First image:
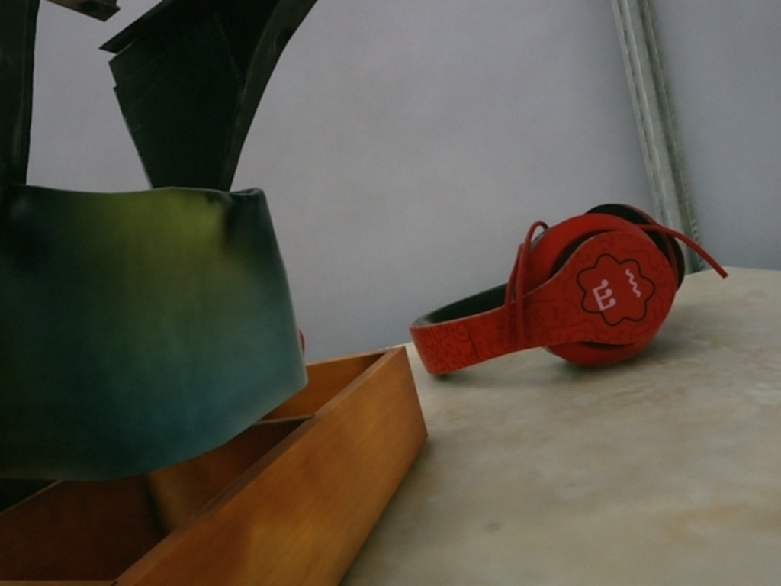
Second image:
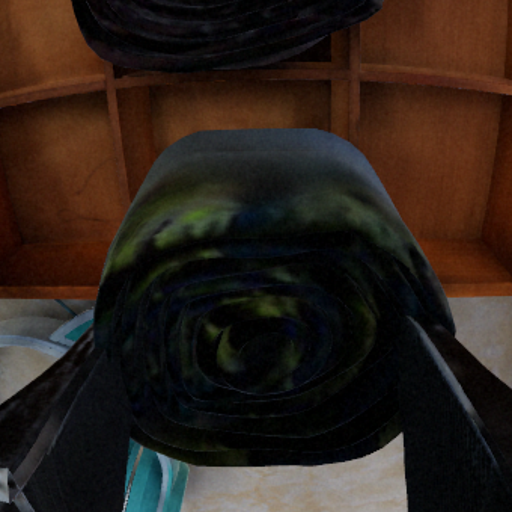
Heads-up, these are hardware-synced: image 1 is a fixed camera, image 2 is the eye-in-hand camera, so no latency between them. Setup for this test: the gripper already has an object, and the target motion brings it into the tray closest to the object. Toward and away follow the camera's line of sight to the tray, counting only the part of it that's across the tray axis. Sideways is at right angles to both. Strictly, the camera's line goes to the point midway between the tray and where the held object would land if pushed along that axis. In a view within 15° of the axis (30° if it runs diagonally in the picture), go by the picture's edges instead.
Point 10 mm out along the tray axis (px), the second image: x=234, y=201

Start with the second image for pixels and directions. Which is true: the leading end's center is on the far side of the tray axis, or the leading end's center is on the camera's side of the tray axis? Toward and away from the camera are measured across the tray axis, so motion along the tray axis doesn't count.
Far side

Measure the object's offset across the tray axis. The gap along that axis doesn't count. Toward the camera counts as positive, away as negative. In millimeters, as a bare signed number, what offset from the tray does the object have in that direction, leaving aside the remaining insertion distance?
-10.3
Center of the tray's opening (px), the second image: x=236, y=191
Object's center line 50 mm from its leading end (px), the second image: x=267, y=344
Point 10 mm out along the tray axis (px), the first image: x=115, y=457
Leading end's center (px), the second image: x=265, y=240
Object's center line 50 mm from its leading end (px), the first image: x=128, y=256
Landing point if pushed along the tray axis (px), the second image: x=265, y=220
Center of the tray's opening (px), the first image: x=125, y=488
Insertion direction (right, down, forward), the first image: [0.25, 0.96, 0.09]

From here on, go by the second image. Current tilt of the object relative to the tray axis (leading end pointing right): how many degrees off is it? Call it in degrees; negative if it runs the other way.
-1

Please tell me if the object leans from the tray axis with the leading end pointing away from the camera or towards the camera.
Towards

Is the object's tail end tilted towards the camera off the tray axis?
No
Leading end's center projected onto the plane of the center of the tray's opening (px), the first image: x=180, y=468
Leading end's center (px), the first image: x=164, y=416
